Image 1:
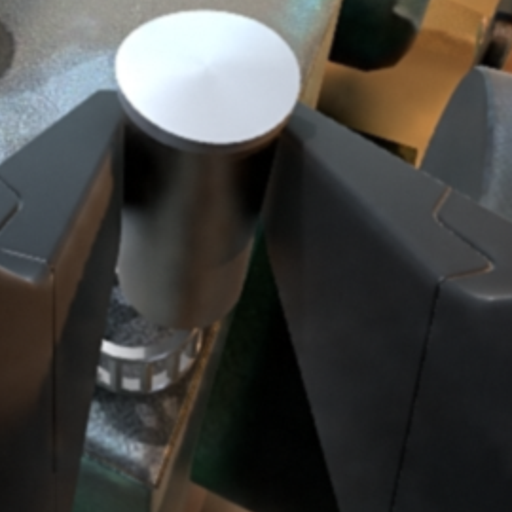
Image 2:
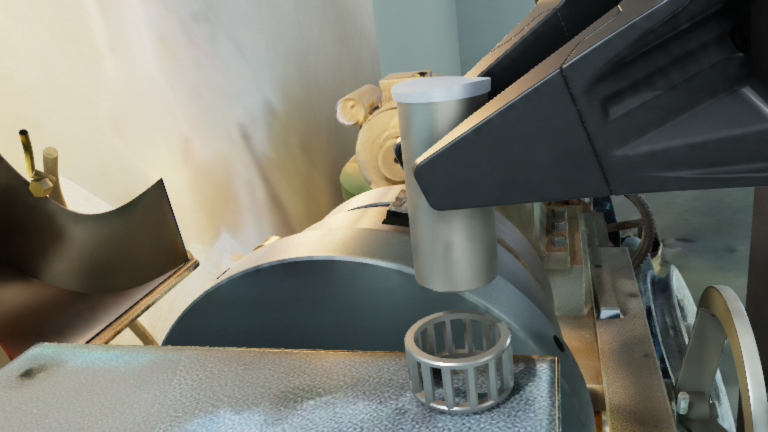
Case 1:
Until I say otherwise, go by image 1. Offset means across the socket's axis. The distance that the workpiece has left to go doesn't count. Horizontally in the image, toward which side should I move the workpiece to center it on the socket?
The left.
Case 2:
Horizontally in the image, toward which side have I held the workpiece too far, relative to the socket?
The right.
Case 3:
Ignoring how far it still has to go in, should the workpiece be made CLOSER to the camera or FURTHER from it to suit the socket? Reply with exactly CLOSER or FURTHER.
FURTHER
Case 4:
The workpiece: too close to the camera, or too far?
Too close
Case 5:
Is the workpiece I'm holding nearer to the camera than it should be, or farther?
It's nearer than it should be.
